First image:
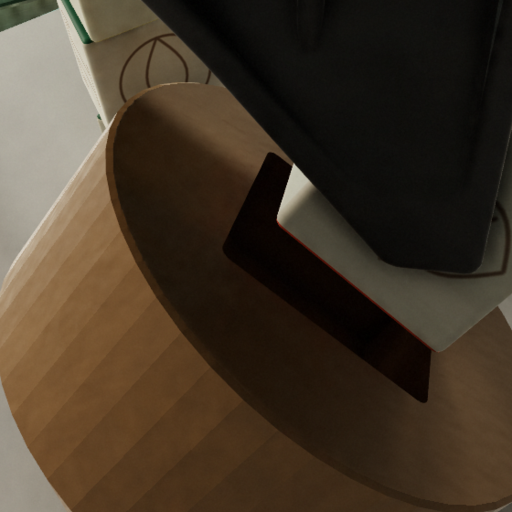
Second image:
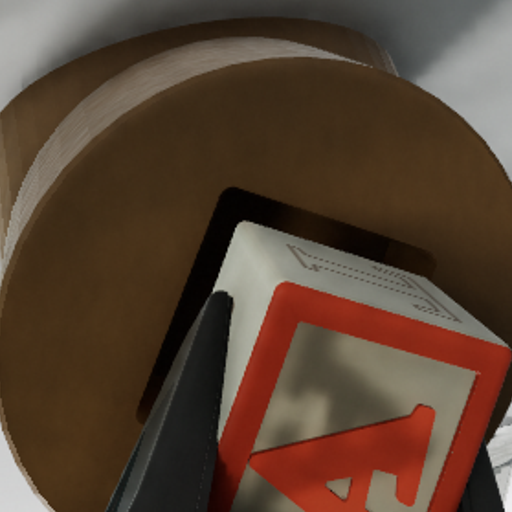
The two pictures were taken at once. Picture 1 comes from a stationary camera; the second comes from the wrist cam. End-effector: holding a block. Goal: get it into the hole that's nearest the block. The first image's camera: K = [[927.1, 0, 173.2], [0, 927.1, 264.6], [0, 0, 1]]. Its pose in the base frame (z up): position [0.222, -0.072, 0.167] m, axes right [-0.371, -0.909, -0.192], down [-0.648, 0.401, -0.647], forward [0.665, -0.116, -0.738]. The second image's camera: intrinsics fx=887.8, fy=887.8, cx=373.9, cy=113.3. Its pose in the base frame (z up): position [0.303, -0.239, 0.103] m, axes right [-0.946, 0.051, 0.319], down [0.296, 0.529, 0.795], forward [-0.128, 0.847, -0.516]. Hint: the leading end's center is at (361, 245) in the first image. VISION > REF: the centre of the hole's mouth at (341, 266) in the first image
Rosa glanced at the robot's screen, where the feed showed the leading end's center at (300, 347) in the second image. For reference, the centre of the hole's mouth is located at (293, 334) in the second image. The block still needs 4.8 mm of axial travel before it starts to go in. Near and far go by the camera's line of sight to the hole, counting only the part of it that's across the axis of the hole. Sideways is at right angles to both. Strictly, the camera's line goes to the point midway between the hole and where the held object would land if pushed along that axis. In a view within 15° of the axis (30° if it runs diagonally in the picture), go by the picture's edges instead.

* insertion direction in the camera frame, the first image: [-0.54, 0.64, 0.55]
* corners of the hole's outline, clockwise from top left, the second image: (224, 183), (441, 253), (355, 469), (131, 424)
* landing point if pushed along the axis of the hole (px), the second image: (292, 334)
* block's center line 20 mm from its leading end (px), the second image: (335, 405)
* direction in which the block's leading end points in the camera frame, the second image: [-0.29, -0.10, 0.95]
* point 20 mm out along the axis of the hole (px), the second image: (334, 396)
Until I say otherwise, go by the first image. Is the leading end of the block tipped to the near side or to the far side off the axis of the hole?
near side
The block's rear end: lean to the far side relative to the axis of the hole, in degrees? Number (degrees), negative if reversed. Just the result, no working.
5
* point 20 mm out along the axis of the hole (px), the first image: (431, 176)
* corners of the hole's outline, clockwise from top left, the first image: (268, 148), (436, 277), (428, 408), (219, 252)
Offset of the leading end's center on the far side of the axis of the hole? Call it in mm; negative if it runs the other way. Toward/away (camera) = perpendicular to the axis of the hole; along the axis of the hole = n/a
0.2
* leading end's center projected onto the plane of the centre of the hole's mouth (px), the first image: (340, 265)
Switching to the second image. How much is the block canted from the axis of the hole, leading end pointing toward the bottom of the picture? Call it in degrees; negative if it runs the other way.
4
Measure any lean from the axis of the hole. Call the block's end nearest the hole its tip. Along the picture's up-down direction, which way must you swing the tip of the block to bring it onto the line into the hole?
Upward
